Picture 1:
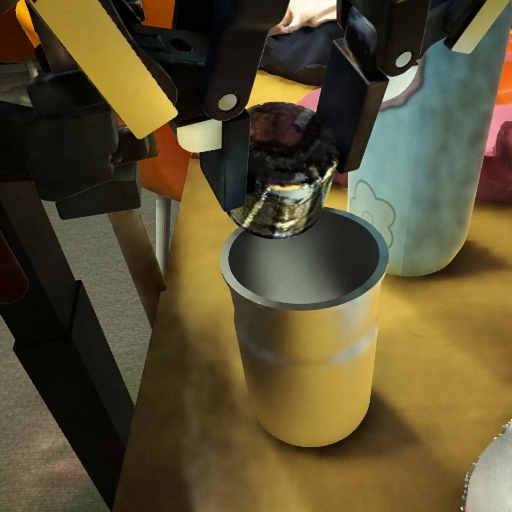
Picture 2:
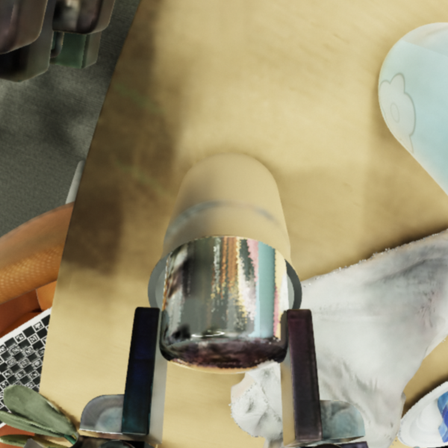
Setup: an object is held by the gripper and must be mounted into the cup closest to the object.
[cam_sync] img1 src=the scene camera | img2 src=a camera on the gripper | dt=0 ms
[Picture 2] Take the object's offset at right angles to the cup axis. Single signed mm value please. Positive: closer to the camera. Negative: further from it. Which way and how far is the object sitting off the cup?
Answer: 23.7
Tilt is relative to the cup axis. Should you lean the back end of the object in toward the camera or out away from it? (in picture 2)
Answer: toward
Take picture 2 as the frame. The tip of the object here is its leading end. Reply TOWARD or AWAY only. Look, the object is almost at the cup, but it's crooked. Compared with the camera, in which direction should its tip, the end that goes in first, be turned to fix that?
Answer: AWAY
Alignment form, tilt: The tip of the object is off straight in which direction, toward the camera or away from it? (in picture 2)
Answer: The tip is off straight by 22° toward the camera.
